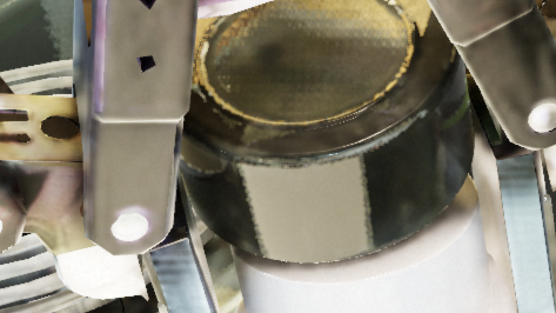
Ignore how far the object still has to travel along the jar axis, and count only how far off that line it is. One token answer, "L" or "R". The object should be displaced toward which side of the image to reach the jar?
R
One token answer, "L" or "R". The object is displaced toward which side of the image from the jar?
L
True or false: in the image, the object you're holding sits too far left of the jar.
True
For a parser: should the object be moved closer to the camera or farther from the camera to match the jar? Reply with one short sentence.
It should be moved closer to the camera.
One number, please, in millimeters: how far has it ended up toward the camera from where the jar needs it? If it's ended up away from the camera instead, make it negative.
-4.3 mm
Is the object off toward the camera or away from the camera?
away from the camera
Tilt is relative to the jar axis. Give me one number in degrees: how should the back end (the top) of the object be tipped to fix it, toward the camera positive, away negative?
-15°
